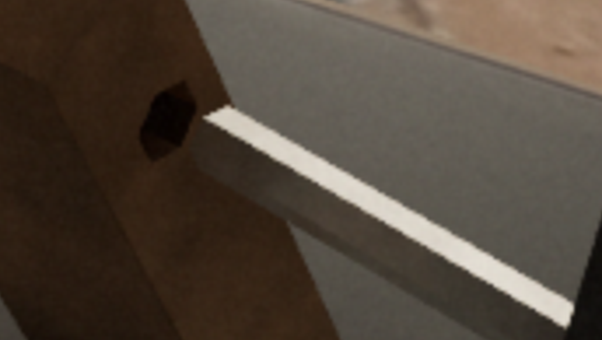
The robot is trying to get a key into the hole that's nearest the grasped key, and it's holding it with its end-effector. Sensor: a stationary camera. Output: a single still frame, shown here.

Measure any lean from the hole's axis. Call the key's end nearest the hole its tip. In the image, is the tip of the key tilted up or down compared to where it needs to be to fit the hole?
up
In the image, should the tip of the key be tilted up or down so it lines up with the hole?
down
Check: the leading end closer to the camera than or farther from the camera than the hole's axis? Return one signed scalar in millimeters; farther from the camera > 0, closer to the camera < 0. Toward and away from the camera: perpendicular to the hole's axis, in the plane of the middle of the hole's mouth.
0
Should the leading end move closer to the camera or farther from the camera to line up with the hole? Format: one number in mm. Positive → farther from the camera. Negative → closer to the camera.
0
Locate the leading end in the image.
[213, 137]
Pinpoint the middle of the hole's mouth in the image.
[168, 121]
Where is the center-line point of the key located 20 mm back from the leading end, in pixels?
[356, 221]
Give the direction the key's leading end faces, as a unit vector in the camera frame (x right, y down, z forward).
[-0.73, -0.43, 0.52]
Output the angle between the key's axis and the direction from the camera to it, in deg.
55
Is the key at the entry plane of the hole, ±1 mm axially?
no
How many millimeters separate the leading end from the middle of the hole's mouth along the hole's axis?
6 mm
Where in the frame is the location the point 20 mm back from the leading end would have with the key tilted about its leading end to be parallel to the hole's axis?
[366, 209]
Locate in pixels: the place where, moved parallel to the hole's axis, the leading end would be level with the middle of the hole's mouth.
[171, 117]
